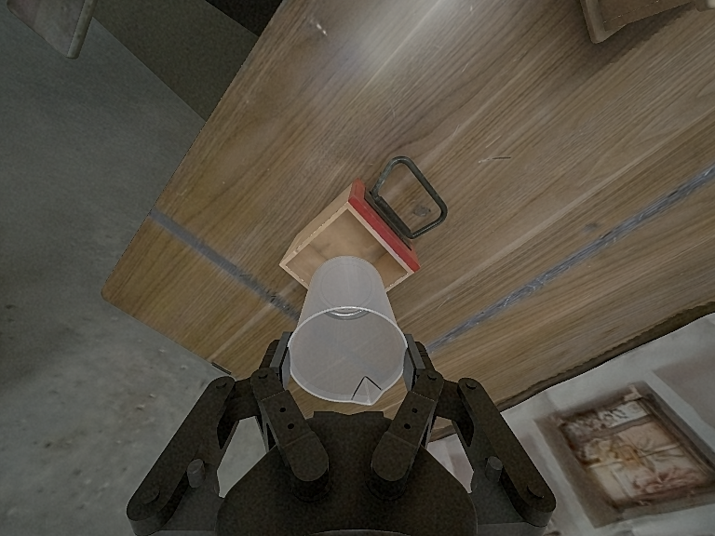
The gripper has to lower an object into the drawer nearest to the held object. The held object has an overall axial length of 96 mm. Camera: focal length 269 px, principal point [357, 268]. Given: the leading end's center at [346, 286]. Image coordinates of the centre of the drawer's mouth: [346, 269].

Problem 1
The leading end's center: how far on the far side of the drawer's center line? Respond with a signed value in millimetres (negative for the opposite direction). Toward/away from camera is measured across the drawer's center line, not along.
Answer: -15.8
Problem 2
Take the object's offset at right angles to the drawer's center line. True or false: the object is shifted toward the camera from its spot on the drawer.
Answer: True
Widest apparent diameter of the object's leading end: 63 px
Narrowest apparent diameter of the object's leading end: 56 px
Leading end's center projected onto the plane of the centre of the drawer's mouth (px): [350, 257]
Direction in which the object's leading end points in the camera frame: [-0.05, -0.40, 0.91]
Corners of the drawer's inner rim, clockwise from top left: [284, 265], [347, 208], [408, 272], [345, 317]
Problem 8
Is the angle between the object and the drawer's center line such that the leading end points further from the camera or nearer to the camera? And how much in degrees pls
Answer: 7° further
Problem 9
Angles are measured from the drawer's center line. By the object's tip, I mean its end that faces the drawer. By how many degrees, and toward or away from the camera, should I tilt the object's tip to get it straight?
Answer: 7 degrees, toward the camera.
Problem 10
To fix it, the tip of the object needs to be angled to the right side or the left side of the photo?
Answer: It needs to be angled to the right side.
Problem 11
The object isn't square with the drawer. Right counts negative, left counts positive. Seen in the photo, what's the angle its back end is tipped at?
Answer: -4°
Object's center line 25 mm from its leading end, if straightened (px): [344, 302]
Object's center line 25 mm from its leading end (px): [346, 300]
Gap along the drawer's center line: 59.7 mm
